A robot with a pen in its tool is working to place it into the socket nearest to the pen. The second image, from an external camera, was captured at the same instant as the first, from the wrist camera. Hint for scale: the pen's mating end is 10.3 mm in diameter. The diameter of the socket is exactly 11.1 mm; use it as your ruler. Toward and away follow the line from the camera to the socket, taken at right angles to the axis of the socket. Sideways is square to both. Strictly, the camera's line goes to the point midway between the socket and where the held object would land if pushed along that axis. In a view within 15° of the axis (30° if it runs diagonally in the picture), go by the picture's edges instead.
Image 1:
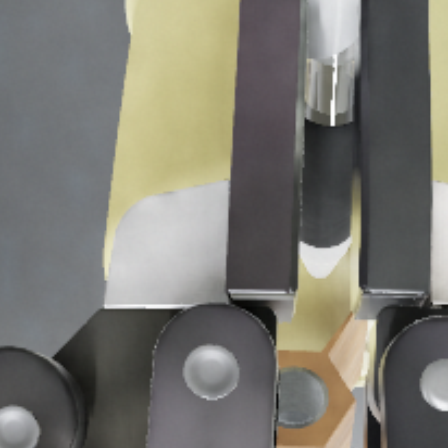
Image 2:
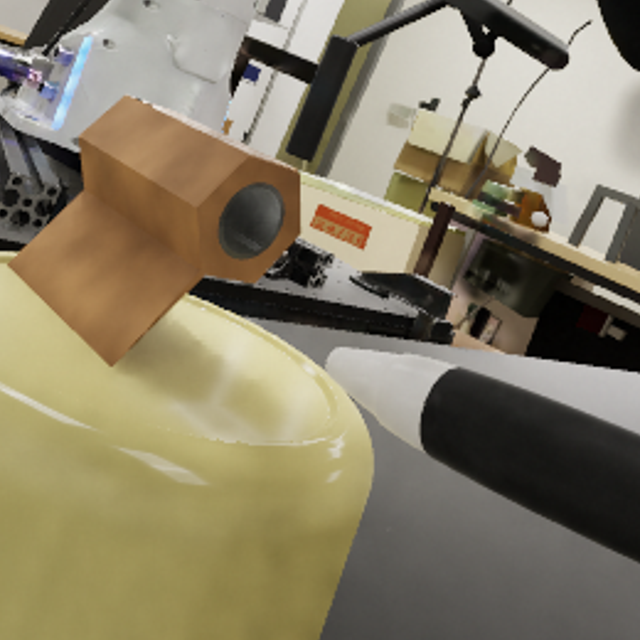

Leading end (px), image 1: (319, 267)
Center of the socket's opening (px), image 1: (293, 397)
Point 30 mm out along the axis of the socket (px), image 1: (295, 316)
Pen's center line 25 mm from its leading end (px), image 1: (323, 197)
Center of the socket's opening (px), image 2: (252, 221)
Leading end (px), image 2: (335, 362)
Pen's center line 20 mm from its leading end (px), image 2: (457, 416)
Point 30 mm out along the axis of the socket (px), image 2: (382, 296)
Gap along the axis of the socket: 29.6 mm
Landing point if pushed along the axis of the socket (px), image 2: (211, 275)
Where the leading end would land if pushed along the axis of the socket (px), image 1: (315, 351)
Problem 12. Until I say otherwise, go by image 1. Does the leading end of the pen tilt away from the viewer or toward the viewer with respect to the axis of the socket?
Away
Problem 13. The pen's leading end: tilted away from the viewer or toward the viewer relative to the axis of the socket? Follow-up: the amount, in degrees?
9° away
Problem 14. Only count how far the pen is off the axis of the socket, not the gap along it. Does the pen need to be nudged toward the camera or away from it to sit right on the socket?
Toward it
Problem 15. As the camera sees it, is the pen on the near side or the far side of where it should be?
the far side
